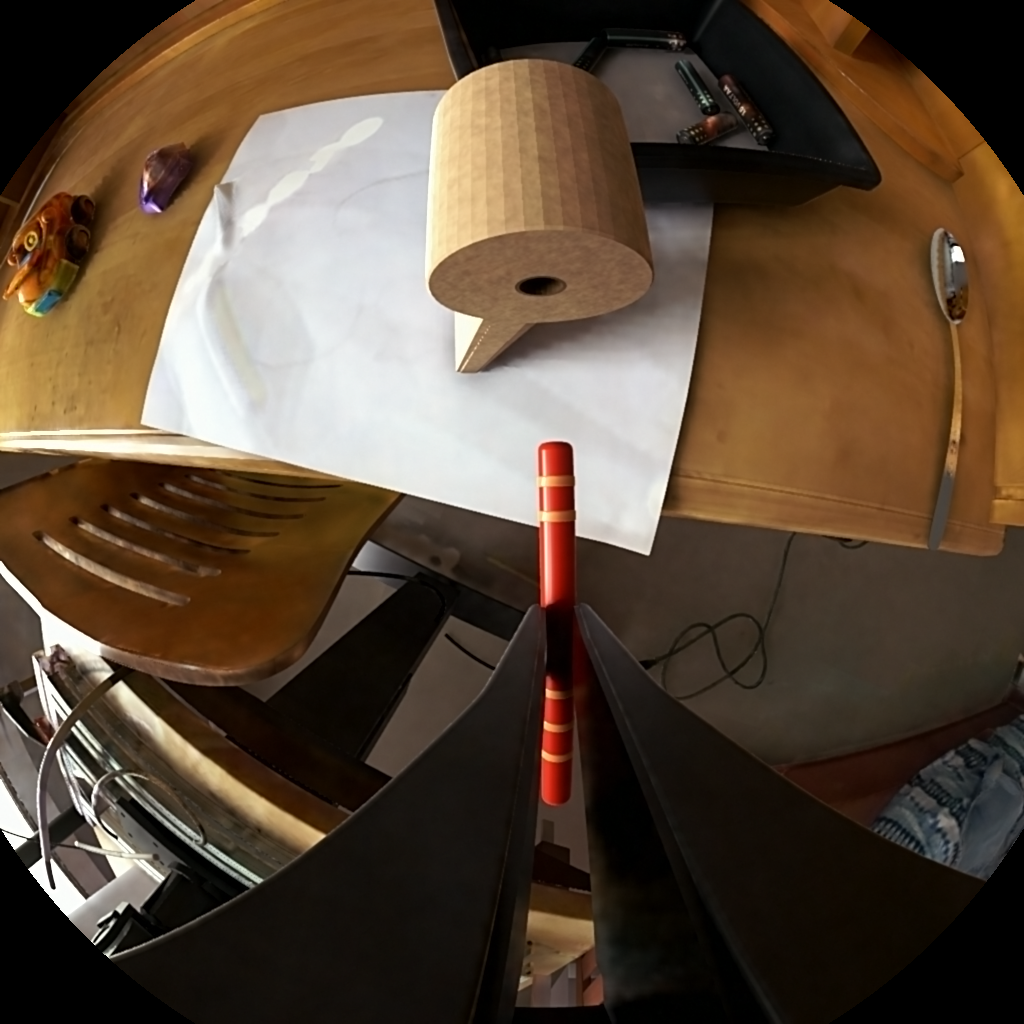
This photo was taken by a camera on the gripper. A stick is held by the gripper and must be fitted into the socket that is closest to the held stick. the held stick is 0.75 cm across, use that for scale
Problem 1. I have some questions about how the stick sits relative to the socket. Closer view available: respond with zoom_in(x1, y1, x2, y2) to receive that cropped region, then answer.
zoom_in(370, 220, 830, 680)
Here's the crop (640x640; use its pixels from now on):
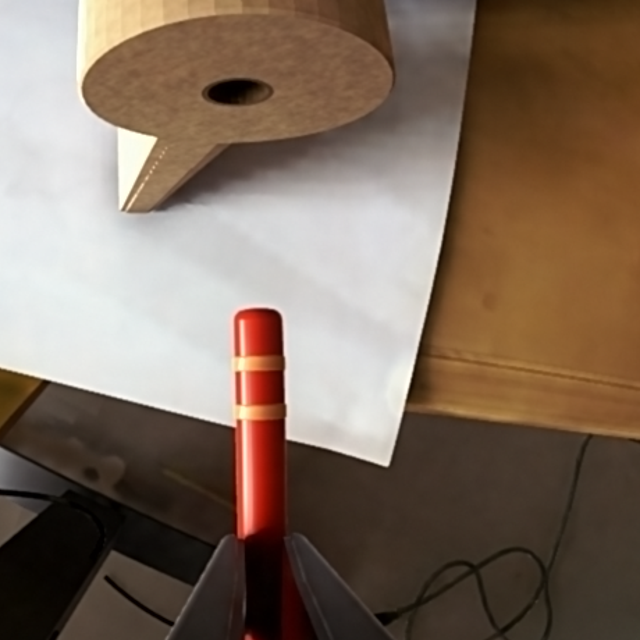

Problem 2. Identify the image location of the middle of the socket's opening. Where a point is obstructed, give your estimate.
(237, 93)

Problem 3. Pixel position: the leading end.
(257, 309)

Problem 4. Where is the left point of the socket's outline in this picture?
(207, 94)

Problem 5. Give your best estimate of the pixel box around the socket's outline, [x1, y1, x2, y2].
[207, 80, 268, 104]

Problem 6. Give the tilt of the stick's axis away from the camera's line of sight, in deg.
83°

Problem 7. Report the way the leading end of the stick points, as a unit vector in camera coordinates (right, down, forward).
[-0.03, -1.00, -0.04]

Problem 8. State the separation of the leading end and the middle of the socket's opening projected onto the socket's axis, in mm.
32.7 mm

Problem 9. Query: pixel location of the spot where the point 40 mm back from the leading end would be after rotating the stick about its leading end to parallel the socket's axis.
(262, 572)

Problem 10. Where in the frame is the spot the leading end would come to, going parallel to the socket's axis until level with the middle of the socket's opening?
(247, 98)

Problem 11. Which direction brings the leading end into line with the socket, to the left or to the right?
Left

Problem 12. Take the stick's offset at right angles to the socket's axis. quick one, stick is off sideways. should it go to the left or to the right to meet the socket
to the left

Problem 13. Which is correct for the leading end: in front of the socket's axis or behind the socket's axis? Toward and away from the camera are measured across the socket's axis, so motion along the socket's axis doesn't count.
Behind

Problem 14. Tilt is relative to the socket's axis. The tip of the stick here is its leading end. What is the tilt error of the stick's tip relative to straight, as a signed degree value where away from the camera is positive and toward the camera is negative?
+4°

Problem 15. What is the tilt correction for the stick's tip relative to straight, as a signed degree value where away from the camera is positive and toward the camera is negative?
-4°
